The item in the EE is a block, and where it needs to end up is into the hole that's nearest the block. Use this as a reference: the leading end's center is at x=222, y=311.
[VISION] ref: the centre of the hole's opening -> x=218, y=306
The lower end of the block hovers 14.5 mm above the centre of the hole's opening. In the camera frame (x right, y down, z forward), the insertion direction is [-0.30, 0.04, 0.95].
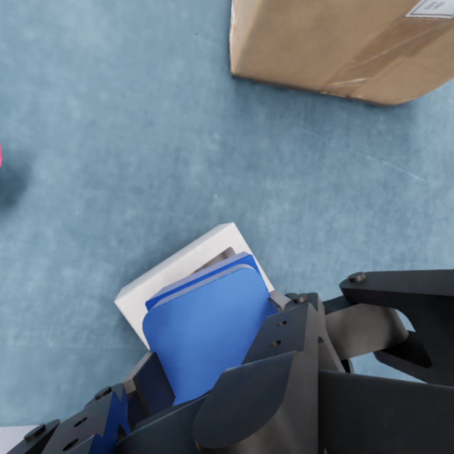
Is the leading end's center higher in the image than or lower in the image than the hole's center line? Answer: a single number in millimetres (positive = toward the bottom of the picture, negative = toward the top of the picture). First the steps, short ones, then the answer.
Leading end at x=222, y=311, hole at x=218, y=306
Gap along the axis ≈ 14.5 mm
Pushed straight in, it lands at x=216, y=305
Its miss has a component of 0.5 px toward the top of the picture
Scale that way ≈ 1.33 px/mm
Offset = 0.5 / 1.33 = 0.4 mm
Answer: -0.4
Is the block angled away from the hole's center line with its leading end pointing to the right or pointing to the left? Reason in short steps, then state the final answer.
Leading end at x=222, y=311
50 mm back along its center line: x=222, y=342
If it were straight, that would be at x=250, y=342
The difference has a component of 26.5 px to the left
At about 1.94 px/mm, that's 26.5 / 1.94 = 13.7 mm
Its back end leans asin(13.7 / 50) = 16° that way, so its leading end points to the right
Answer: right
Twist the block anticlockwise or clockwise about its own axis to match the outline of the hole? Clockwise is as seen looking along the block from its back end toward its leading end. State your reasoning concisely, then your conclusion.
Across its leading end, its midline runs from x=179, y=331 to x=263, y=292
Matched to the hole, that would run from x=183, y=337 to x=260, y=285
So it's rolled about 9° clockwise
Answer: anticlockwise
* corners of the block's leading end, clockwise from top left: x=161, y=288, x=245, y=250, x=282, y=334, x=198, y=374
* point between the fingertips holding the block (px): x=222, y=339
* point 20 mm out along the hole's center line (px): x=226, y=314
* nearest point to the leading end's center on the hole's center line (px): x=224, y=311
